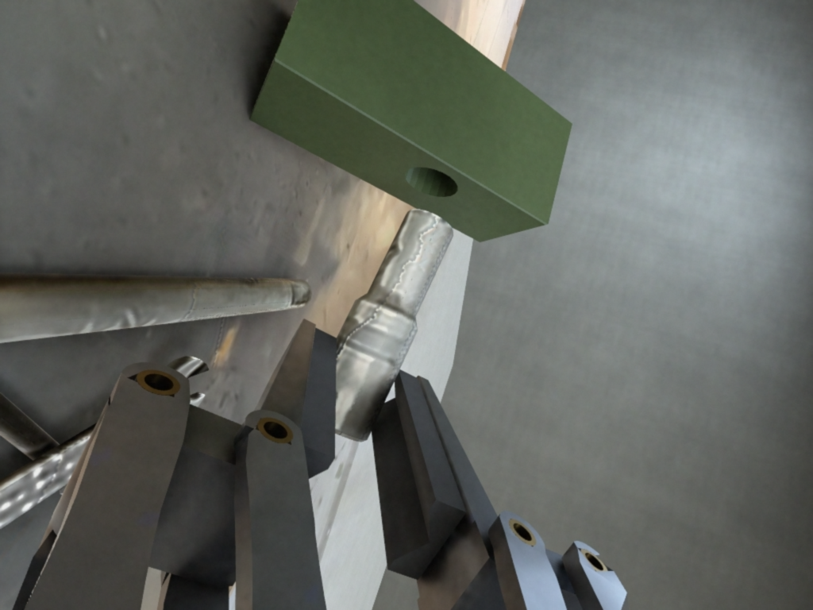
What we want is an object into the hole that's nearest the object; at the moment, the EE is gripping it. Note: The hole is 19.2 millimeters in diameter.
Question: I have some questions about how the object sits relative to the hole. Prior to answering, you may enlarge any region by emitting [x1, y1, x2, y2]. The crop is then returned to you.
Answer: [310, 90, 630, 410]
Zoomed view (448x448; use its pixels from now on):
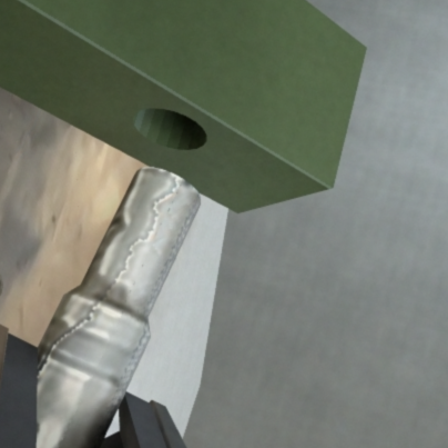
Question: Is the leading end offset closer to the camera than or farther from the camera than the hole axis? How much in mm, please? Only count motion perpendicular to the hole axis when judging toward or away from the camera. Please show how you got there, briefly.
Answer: Leading end at (169, 186), hole at (169, 130)
Gap along the axis ≈ 14.4 mm
Pushed straight in, it lands at (184, 134)
Its miss has a component of 0.1 px farther from the camera
Scale that way ≈ 1.88 px/mm
Offset = 0.1 / 1.88 = 0.1 mm
So: farther, 0.1 mm
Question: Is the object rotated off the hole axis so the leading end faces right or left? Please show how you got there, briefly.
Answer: Leading end at (169, 186)
50 mm back along its center line: (81, 370)
If it were straight, that would be at (110, 381)
The difference has a component of 31.6 px left
At about 4.31 px/mm, that's 31.6 / 4.31 = 7.3 mm
Its rear end leans asin(7.3 / 50) = 8° that way, so its leading end points right
So: right
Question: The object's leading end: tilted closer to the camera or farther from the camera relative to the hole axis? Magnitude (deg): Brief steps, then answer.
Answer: If it were straight, the object would be seen about 68° from end-on
It's seen about 69° from end-on
Its rear end leans 69 - 68 = 1° farther from the camera, so its leading end points closer to the camera
So: closer, 1°
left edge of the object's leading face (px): (136, 170)
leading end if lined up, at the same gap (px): (154, 181)
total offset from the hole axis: 3.8 mm
